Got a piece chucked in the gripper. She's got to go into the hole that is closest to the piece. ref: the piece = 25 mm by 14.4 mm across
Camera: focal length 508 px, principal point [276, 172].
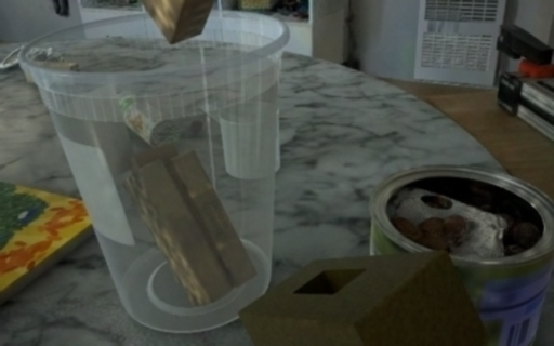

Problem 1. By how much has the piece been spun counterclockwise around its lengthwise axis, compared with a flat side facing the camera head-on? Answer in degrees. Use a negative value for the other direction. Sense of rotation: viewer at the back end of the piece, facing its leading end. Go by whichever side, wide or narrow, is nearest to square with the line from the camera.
33
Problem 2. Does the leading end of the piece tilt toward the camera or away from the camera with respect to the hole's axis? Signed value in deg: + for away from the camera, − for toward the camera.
-10
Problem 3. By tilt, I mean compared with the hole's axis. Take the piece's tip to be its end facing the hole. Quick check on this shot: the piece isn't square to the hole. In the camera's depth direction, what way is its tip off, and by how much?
Toward the camera, 10°
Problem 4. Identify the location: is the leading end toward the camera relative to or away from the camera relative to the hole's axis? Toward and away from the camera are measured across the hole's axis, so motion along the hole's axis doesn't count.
toward
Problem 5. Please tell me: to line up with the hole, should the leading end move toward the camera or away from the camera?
away
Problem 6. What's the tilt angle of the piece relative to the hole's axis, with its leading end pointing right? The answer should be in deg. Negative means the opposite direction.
8
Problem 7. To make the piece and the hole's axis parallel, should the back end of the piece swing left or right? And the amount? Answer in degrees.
8° right
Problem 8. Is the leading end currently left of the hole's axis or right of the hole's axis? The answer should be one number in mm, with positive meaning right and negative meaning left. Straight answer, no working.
-0.5
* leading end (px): [194, 18]
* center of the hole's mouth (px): [328, 281]
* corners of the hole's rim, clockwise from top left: [291, 293], [324, 270], [367, 268], [333, 294]
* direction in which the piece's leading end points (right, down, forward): [0.57, 0.82, -0.11]
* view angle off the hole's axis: 74°
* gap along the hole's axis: 104.9 mm
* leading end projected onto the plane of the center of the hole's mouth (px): [328, 283]
